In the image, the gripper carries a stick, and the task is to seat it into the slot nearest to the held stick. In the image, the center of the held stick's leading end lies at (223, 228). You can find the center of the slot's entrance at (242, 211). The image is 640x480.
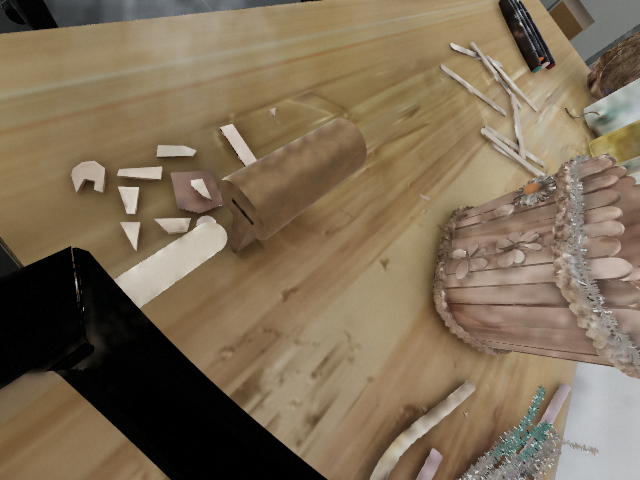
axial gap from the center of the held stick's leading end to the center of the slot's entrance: 7 mm
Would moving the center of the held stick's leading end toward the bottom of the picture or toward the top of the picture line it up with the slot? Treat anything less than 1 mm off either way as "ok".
up
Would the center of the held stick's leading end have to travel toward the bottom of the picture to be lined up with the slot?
no
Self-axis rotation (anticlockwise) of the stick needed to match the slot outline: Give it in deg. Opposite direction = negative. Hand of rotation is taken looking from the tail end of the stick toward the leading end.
10
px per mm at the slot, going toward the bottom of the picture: 3.2
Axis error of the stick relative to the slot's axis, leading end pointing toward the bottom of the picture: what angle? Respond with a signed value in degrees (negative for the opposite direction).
-1
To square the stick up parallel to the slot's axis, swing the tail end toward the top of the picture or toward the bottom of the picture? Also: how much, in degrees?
1° up
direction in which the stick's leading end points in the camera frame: [0.66, -0.59, 0.46]
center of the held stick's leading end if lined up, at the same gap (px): (223, 224)
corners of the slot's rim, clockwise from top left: (232, 197), (254, 223), (252, 225), (231, 200)
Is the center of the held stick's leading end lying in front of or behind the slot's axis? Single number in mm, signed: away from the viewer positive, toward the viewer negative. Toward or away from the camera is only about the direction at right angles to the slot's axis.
4
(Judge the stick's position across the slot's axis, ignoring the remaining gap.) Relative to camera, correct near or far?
Near
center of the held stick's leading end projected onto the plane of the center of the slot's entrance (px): (242, 216)
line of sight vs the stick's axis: 78°
